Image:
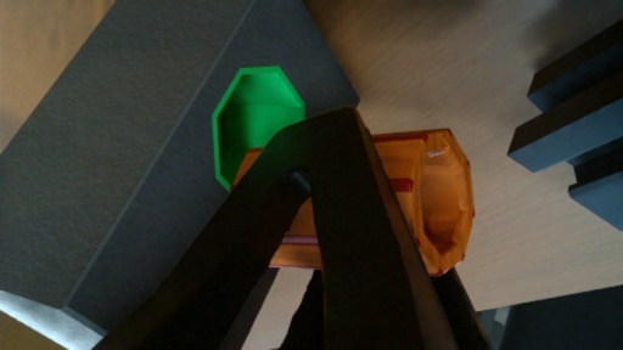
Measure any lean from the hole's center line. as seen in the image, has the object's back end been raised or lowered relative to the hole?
it's been raised.
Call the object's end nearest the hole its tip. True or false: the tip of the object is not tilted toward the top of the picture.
True
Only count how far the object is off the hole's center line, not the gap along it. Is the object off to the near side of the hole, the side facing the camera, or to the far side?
near
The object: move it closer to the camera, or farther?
Farther
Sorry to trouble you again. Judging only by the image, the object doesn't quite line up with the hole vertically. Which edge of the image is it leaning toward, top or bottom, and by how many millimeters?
Bottom, 12 mm
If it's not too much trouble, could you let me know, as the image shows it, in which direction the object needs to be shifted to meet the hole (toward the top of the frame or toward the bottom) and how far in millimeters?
Toward the top of the frame, 12 mm
